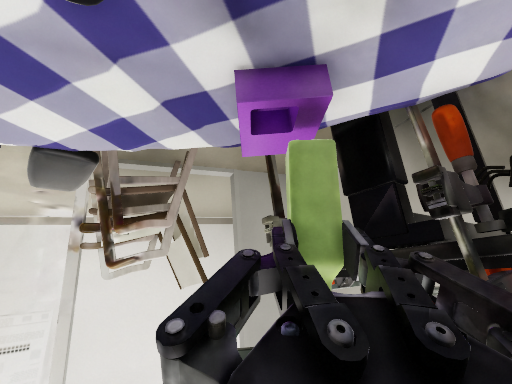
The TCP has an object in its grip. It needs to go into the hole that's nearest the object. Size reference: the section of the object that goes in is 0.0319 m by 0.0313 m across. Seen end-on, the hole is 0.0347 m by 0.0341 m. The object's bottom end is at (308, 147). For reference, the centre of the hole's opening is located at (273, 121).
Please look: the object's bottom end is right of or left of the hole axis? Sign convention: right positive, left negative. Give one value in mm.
22.8

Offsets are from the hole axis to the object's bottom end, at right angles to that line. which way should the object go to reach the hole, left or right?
left

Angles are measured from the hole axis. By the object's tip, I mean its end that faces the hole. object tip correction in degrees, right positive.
-6

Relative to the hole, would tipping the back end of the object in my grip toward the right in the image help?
Yes

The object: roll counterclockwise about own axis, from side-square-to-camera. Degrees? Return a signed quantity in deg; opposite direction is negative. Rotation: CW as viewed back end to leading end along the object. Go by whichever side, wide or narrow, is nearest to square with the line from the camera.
-11

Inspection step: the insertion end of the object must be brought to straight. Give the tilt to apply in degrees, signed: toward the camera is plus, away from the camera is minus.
-4°

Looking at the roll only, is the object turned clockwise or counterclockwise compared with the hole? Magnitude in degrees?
counterclockwise, 3°

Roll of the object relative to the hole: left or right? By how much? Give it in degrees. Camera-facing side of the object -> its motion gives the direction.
left, 3°

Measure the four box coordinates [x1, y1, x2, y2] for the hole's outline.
[250, 106, 299, 135]

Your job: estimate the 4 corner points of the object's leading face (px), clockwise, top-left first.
(289, 138), (335, 137), (324, 154), (285, 155)

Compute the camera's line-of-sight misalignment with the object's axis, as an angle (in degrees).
68°

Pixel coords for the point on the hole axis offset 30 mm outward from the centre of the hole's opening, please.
(277, 157)

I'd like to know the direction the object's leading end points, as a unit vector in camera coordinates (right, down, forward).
[-0.01, -0.98, 0.22]

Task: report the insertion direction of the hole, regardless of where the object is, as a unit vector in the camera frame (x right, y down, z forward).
[-0.09, -0.95, 0.31]

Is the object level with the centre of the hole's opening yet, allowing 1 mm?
no

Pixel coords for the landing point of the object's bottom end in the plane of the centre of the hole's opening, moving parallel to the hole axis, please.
(303, 118)

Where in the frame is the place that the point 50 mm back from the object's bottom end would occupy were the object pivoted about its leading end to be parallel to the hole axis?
(319, 213)
